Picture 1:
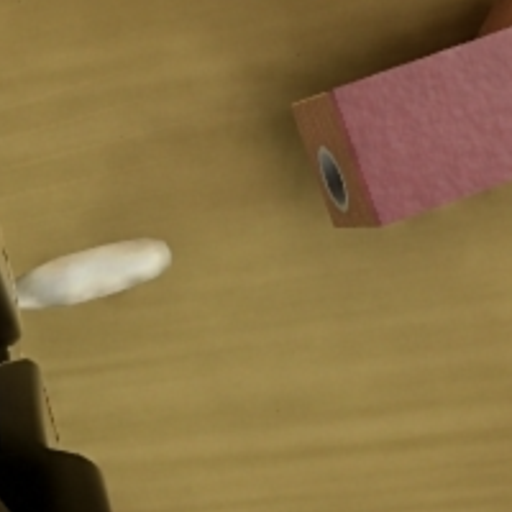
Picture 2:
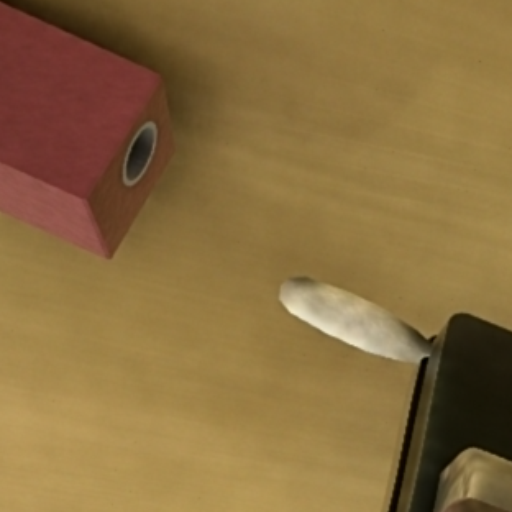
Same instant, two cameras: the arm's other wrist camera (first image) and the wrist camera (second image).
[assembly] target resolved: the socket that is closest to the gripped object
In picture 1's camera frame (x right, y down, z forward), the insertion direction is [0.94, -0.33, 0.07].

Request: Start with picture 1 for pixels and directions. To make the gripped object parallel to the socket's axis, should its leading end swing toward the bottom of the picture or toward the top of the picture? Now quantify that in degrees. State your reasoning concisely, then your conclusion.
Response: Leading end at (170, 251)
10 mm back along its center line: (95, 272)
If it were straight, that would be at (96, 277)
The difference has a component of 5.2 px toward the top of the picture
At about 7.92 px/mm, that's 5.2 / 7.92 = 0.7 mm
Its rear end leans asin(0.7 / 10) = 4° that way, so its leading end points toward the bottom of the picture
=> up, 4 degrees
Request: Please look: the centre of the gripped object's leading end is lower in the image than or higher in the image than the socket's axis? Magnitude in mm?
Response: lower, 1.9 mm
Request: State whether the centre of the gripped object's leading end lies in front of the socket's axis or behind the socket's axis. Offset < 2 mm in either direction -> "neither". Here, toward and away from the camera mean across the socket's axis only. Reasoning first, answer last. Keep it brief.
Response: Picture 1: leading end at (170, 251), socket at (333, 178)
Picture 2: leading end at (280, 286), socket at (140, 154)
Let g be the gap along the axis, d the offset away from picture 1's camera, and s the offset downward in picture 1
s ≈ 1.9 mm
In picture 1 it looks 22.2 mm out along the axis: 0.97 g + 0.26 d = 22.2
In picture 2 it looks 8.2 mm across the axis (down is positive): -0.93 d - 0.37 s = 8.2
Solving: g = 25.5 mm, d = -9.6 mm
=> in front
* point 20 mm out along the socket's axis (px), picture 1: (194, 227)
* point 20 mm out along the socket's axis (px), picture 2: (273, 214)
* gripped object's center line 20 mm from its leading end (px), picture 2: (416, 349)
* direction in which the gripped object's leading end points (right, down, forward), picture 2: [-0.91, -0.41, -0.09]
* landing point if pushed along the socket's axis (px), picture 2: (103, 206)
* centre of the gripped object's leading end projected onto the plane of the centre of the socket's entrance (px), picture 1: (356, 185)
